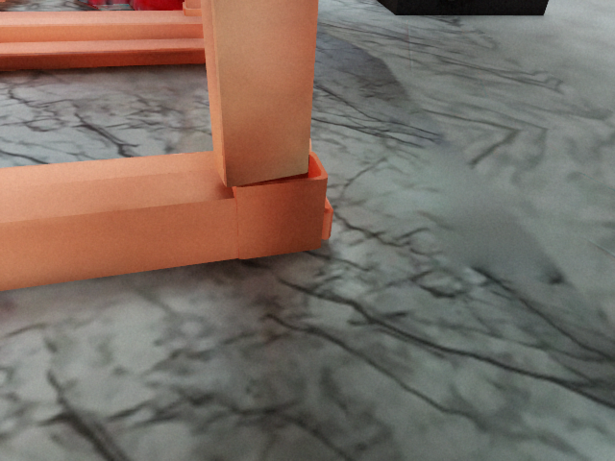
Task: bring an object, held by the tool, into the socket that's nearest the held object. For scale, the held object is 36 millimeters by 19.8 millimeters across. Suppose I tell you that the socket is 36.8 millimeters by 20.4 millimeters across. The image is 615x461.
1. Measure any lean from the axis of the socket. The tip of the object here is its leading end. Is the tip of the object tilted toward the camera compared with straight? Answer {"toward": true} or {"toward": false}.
{"toward": false}
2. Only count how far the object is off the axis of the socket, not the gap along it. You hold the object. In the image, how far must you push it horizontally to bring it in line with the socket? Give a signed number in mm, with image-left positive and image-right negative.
-6.8 mm
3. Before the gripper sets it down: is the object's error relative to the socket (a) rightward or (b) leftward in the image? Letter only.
b
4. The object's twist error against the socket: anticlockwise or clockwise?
The twist error is anticlockwise.
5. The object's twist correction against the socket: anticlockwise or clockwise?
The twist correction is clockwise.
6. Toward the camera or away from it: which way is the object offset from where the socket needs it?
Toward
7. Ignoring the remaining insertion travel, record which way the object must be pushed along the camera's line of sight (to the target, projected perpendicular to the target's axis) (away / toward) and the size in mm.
Away, 3.5 mm
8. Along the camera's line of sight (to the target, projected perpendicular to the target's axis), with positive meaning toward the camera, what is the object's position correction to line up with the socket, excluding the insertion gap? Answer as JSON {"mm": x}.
{"mm": -3.5}
